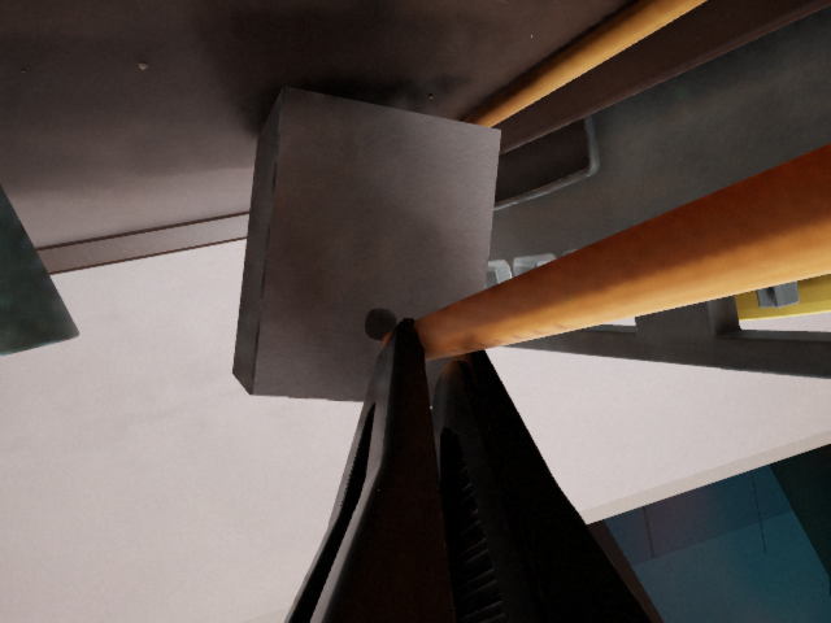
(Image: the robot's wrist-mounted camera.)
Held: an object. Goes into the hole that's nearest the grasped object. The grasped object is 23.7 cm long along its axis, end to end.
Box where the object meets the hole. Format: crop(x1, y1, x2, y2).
crop(290, 280, 460, 450)
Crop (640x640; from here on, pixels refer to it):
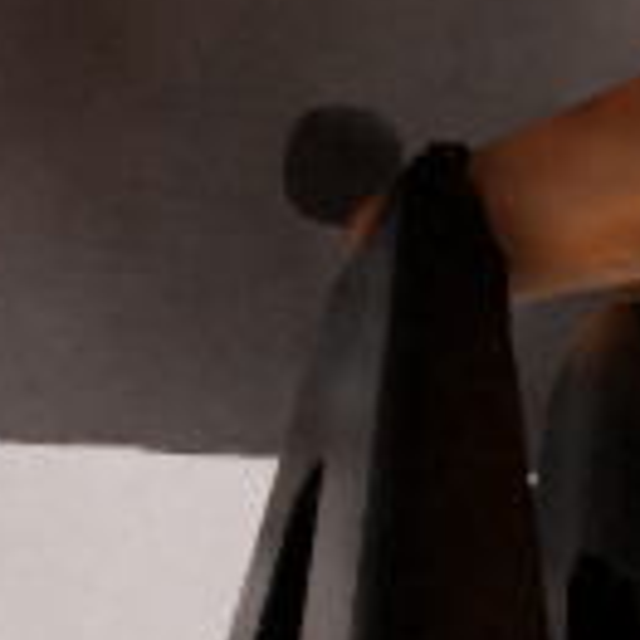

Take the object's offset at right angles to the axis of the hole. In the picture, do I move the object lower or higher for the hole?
Move it higher in the picture.

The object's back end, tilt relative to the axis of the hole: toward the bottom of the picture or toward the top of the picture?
Up

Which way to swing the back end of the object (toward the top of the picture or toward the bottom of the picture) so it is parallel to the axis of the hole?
Down

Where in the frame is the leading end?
(402, 258)

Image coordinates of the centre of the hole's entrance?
(343, 166)

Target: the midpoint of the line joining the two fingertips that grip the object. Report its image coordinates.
(500, 265)

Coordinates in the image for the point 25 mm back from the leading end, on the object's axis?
(541, 214)

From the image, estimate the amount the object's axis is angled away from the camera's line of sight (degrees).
15°

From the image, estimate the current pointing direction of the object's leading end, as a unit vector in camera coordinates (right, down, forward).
[-0.28, 0.13, 0.95]

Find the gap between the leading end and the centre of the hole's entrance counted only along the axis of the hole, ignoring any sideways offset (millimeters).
32.3 mm

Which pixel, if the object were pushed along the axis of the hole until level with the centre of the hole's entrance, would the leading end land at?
(260, 229)

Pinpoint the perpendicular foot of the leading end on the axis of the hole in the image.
(501, 181)

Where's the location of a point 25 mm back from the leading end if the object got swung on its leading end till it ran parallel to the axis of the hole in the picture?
(561, 289)
